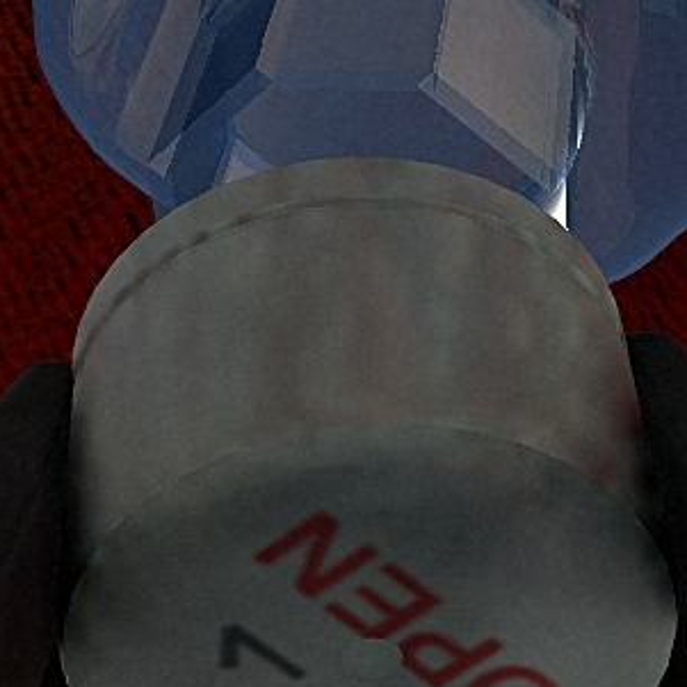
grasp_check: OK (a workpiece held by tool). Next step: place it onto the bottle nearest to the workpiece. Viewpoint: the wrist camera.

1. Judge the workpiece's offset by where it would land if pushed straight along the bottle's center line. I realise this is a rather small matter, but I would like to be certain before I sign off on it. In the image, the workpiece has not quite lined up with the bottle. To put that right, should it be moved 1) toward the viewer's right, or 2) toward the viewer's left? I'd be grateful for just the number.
2
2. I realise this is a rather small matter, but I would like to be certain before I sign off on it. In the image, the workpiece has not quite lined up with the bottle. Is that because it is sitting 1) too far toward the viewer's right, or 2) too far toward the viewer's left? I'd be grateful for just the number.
1
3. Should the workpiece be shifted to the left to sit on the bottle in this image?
Yes
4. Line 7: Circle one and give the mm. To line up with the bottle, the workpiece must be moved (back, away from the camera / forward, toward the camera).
Forward, toward the camera, 4.7 mm
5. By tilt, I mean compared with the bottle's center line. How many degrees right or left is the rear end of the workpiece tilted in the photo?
12° right.
